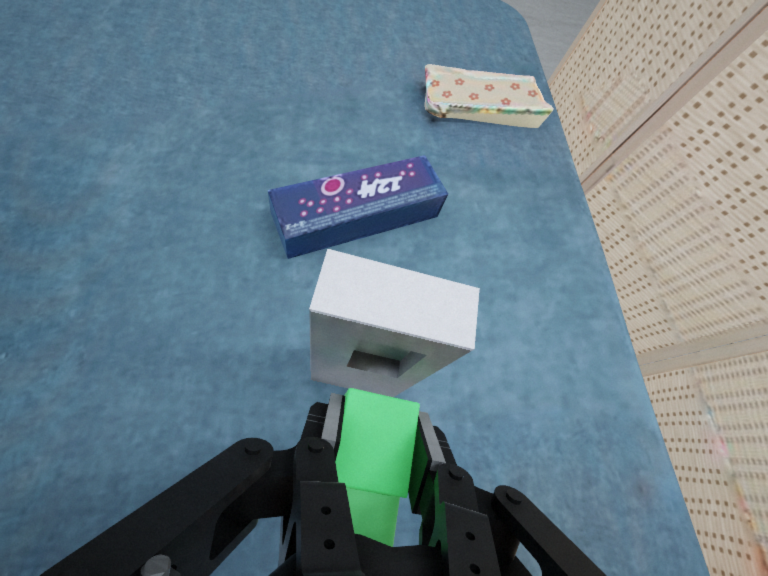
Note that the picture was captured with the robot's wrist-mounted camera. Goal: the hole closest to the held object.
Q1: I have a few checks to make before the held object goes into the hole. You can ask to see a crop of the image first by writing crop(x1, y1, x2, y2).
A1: crop(230, 246, 560, 576)
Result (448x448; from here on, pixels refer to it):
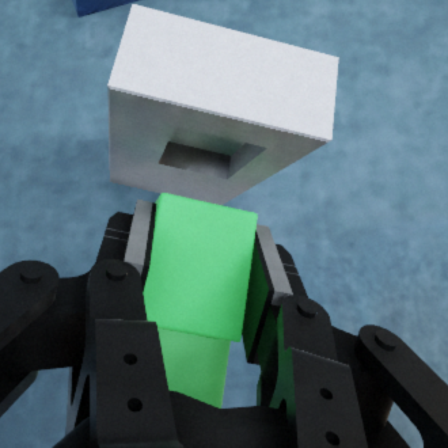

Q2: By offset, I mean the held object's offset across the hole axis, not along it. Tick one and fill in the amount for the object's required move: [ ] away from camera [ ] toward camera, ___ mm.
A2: Away from camera, 4.4 mm

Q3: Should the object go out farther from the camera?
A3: Yes
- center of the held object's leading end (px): [194, 213]
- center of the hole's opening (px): [205, 156]
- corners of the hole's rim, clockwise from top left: [174, 125], [267, 147], [227, 179], [158, 163]
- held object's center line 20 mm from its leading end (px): [182, 271]
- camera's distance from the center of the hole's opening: 19.6 cm
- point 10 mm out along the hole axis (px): [200, 182]
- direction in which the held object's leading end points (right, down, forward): [0.18, -0.88, 0.43]

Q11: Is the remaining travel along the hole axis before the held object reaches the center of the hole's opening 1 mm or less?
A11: no
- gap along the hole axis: 22.3 mm
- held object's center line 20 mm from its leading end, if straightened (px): [182, 271]
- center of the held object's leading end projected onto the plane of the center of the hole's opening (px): [205, 154]
